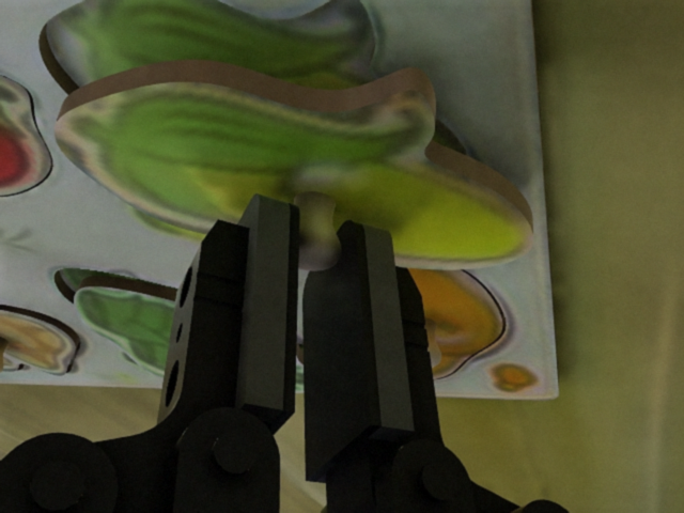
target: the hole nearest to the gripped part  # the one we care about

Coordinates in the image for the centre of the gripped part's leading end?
(311, 172)

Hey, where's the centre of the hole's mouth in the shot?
(266, 116)

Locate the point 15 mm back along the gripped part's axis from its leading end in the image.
(301, 251)

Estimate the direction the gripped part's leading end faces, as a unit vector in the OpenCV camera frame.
[0.09, -0.89, 0.44]

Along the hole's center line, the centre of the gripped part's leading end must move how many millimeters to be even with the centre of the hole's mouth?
13 mm

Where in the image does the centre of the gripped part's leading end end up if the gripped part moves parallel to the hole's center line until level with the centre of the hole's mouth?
(324, 114)

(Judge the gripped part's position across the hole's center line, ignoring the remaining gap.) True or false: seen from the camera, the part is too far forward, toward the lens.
True

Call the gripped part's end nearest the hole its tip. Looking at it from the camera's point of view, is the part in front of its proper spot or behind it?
front

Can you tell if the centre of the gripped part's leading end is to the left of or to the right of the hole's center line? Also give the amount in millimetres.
Right, 10 mm

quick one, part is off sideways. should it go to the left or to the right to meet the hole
to the left

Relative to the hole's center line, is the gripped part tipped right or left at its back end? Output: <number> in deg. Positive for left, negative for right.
-5

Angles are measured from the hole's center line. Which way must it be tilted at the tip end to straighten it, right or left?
right

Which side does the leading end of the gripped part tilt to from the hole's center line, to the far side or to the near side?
Near side
